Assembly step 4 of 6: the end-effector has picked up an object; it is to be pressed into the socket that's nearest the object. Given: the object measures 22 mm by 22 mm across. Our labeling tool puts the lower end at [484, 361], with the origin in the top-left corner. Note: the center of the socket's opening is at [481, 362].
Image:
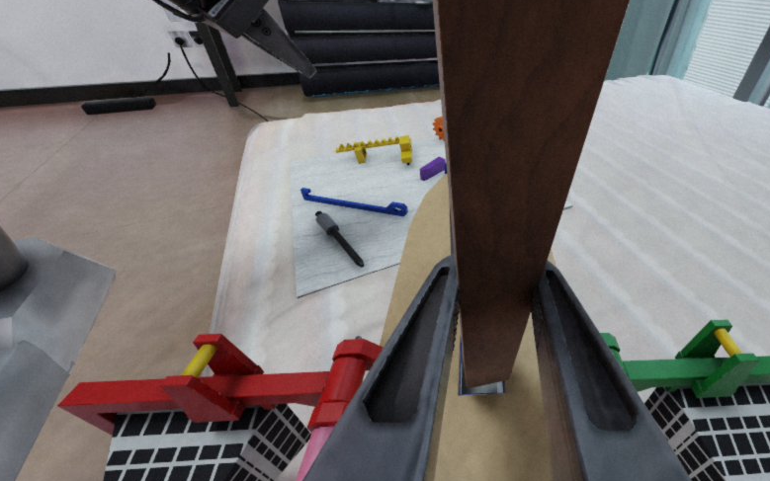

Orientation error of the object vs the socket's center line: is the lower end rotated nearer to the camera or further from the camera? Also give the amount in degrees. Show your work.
If it were straight, the object would be seen about 26° from end-on
It's seen about 15° from end-on
Its rear end leans 26 - 15 = 11° nearer to the camera, so its lower end points further from the camera
Answer: Further, 11 deg
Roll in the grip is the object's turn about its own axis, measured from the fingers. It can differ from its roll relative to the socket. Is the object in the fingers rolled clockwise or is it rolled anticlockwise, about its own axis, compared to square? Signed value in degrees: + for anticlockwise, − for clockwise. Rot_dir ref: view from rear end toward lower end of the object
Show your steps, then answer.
Across its lower end, its midline runs from [464, 365] to [504, 357]
Square in the fingers, that would run from [464, 361] to [504, 362]
So it's rolled about 12° anticlockwise
Answer: +12
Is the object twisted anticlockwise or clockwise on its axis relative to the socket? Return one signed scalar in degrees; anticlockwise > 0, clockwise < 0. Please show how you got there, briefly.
Across its lower end, its midline runs from [464, 365] to [504, 357]
Matched to the socket, that would run from [463, 362] to [504, 360]
So it's rolled about 8° anticlockwise
Answer: +8
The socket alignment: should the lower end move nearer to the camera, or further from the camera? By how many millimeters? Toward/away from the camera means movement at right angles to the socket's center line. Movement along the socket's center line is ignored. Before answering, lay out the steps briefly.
Lower end at [484, 361], socket at [481, 362]
Gap along the axis ≈ 8.4 mm
Pushed straight in, it lands at [483, 369]
Its miss has a component of 6.3 px nearer to the camera
Scale that way ≈ 1.87 px/mm
Offset = 6.3 / 1.87 = 3.4 mm
Answer: Further, 3.4 mm
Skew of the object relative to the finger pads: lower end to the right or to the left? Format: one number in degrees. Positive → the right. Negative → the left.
0
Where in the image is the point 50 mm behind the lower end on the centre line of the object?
[487, 325]
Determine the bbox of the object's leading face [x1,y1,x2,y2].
[461, 336, 508, 389]
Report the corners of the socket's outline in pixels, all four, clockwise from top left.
[460, 336], [501, 335], [505, 393], [458, 395]
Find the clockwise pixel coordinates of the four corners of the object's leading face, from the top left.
[461, 344], [499, 336], [508, 380], [466, 389]
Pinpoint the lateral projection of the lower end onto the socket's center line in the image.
[481, 355]
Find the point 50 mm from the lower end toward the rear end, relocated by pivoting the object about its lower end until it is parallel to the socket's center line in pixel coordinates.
[488, 303]
